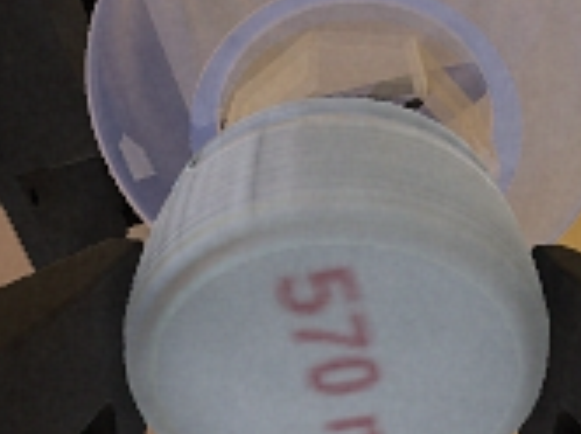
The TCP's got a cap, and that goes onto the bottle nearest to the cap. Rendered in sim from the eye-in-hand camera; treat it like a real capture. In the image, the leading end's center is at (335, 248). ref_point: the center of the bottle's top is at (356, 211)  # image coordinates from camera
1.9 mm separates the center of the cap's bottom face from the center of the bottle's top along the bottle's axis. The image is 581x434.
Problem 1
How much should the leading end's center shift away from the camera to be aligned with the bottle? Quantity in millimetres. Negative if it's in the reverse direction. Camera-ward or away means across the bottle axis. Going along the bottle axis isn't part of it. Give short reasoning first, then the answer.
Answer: Leading end at (335, 248), bottle at (356, 211)
Gap along the axis ≈ 1.9 mm
Pushed straight on, it lands at (335, 238)
Its miss has a component of 26.9 px farther from the camera
Scale that way ≈ 9.29 px/mm
Offset = 26.9 / 9.29 = 2.9 mm
=> -2.9
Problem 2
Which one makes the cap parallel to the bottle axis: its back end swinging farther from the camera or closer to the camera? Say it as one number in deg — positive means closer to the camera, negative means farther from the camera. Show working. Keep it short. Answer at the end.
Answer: Leading end at (335, 248)
10 mm back along its center line: (336, 317)
If it were straight, that would be at (333, 309)
The difference has a component of 8.9 px farther from the camera
At about 9.81 px/mm, that's 8.9 / 9.81 = 0.9 mm
Its back end leans asin(0.9 / 10) = 5° that way, so its leading end points closer to the camera
=> 5
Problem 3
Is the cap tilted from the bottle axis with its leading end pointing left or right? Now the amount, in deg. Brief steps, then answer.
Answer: Leading end at (335, 248)
10 mm back along its center line: (336, 317)
If it were straight, that would be at (333, 309)
The difference has a component of 2.1 px right
At about 12.21 px/mm, that's 2.1 / 12.21 = 0.2 mm
Its back end leans asin(0.2 / 10) = 1° that way, so its leading end points left
=> 1° left
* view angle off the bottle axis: 28°
